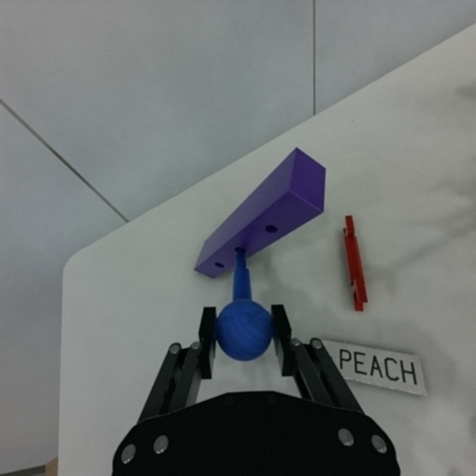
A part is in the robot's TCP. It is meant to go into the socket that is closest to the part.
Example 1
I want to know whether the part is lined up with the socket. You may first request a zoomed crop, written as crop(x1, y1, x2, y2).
crop(190, 200, 290, 300)
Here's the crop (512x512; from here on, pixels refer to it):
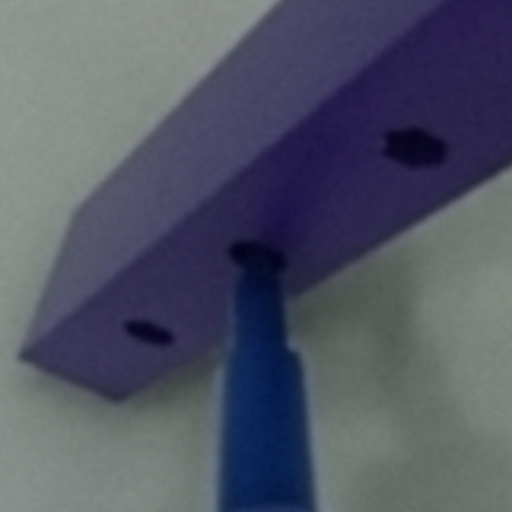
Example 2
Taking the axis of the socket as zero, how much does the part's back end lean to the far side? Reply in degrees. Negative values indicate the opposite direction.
-28
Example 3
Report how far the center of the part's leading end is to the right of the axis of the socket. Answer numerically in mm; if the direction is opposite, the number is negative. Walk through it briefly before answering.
Leading end at [257, 266], socket at [257, 257]
Gap along the axis ≈ 0.9 mm
Pushed straight in, it lands at [258, 262]
Its miss has a component of 2.1 px right
Scale that way ≈ 5.77 px/mm
Offset = 2.1 / 5.77 = 0.4 mm
Answer: +0.4
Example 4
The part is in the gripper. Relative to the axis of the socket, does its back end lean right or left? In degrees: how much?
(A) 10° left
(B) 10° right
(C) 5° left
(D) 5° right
B
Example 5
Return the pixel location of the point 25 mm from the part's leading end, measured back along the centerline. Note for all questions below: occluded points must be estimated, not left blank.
[261, 359]
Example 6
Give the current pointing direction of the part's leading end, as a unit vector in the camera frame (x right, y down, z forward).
[-0.02, -0.52, 0.85]
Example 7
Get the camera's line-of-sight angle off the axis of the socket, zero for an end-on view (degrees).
61°
